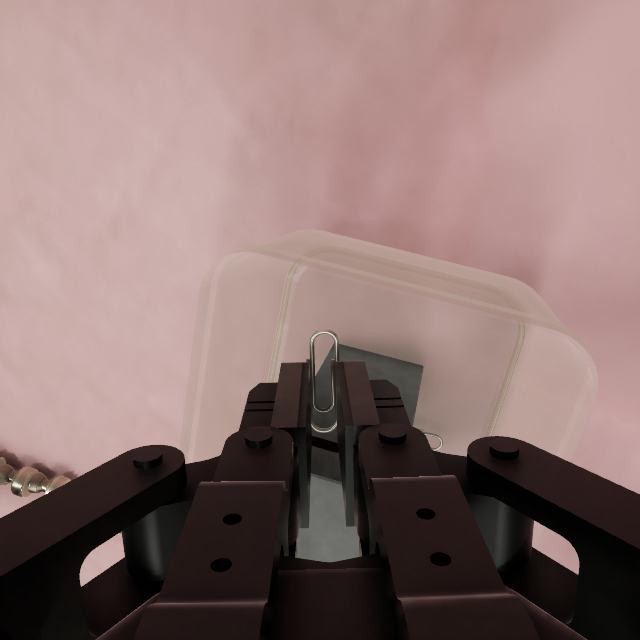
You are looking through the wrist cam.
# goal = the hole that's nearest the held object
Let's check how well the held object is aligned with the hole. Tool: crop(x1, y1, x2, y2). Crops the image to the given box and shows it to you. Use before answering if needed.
crop(200, 290, 440, 530)
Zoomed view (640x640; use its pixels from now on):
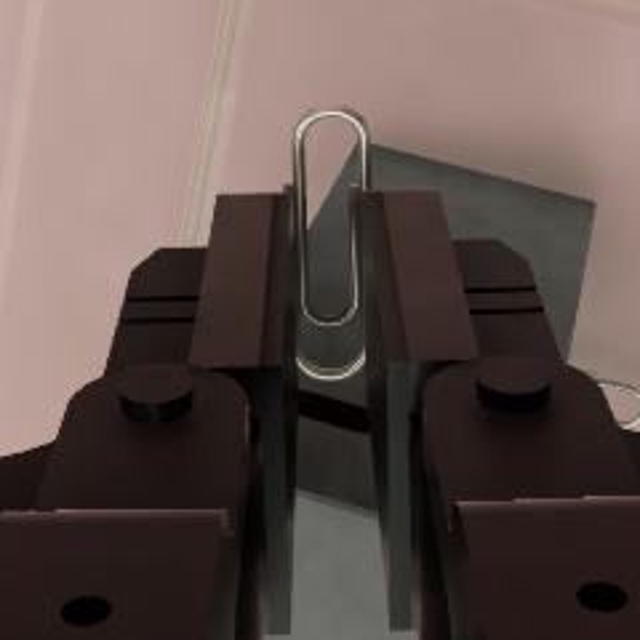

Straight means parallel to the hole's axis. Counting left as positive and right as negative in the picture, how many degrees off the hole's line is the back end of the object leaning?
11°

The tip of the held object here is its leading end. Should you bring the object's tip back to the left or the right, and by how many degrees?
The left, 11°

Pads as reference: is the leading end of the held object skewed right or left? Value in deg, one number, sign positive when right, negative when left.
0

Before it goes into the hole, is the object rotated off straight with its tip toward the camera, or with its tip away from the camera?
It's rotated with its tip away from the camera.

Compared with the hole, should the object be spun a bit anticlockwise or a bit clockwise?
clockwise

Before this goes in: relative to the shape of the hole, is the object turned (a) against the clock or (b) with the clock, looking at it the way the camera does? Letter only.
a

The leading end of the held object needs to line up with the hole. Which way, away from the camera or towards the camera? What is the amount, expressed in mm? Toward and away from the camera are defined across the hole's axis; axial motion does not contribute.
Away, 5.2 mm

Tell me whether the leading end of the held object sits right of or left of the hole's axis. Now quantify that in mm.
Right, 0.7 mm

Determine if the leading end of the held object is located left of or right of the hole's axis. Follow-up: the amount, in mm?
Right, 0.7 mm
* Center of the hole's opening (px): (318, 407)
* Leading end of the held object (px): (331, 380)
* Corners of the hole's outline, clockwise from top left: (269, 380), (378, 411), (369, 435), (257, 403)
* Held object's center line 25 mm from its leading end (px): (326, 141)
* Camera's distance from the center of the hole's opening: 17.4 cm
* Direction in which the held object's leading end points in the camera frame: [0.02, 0.92, 0.39]
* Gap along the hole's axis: 6.4 mm
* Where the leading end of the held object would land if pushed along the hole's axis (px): (319, 437)
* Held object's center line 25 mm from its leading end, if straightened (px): (383, 141)
